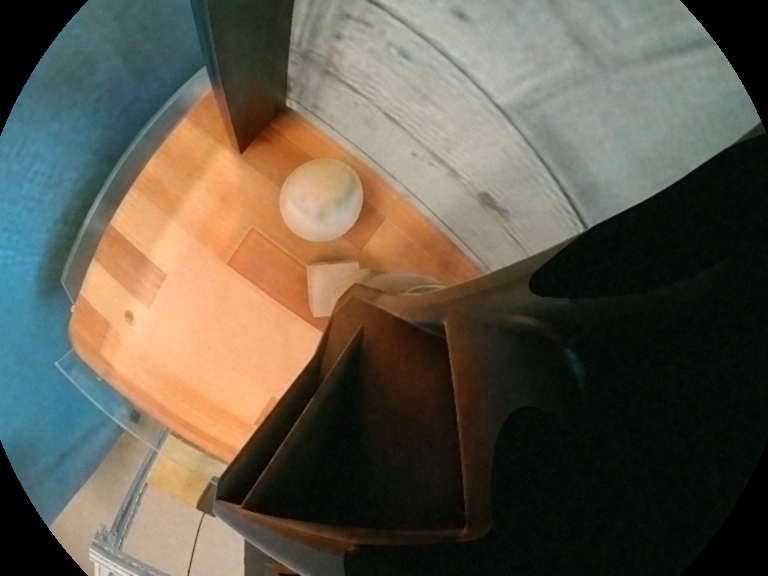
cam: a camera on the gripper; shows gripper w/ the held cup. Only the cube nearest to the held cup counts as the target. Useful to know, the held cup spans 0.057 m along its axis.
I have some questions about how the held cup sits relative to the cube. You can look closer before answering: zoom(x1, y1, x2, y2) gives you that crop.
zoom(270, 210, 420, 360)
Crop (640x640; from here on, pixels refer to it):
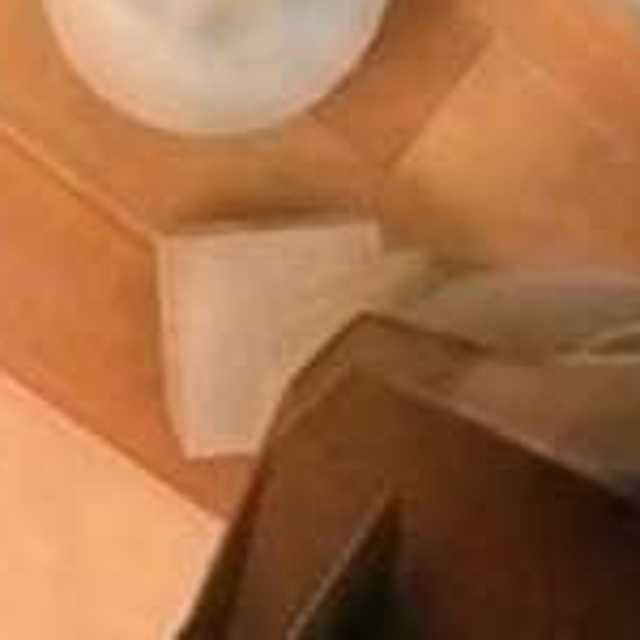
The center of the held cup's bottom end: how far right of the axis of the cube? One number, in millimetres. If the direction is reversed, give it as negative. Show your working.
Leading end at (421, 419), cube at (280, 340)
Gap along the axis ≈ 19.9 mm
Pushed straight on, it lands at (381, 391)
Its miss has a component of 99.9 px right
Scale that way ≈ 7.39 px/mm
Offset = 99.9 / 7.39 = 13.5 mm
Answer: 13.5
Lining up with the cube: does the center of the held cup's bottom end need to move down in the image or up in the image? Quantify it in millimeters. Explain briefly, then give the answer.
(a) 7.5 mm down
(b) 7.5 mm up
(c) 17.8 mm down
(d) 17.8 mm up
Leading end at (421, 419), cube at (280, 340)
Gap along the axis ≈ 19.9 mm
Pushed straight on, it lands at (381, 391)
Its miss has a component of 55.8 px down in the image
Scale that way ≈ 7.45 px/mm
Offset = 55.8 / 7.45 = 7.5 mm
Answer: b
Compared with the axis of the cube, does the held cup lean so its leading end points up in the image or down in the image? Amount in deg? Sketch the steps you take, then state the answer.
Leading end at (421, 419)
10 mm back along its center line: (449, 443)
If it were straight, that would be at (445, 436)
The difference has a component of 6.6 px down in the image
At about 8.76 px/mm, that's 6.6 / 8.76 = 0.8 mm
Its back end leans asin(0.8 / 10) = 5° that way, so its leading end points up in the image
Answer: 5° up
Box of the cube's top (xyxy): [167, 223, 389, 458]
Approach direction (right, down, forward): [-0.32, -0.12, 0.94]
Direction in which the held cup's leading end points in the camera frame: [-0.37, -0.20, 0.91]
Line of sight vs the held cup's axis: 24°
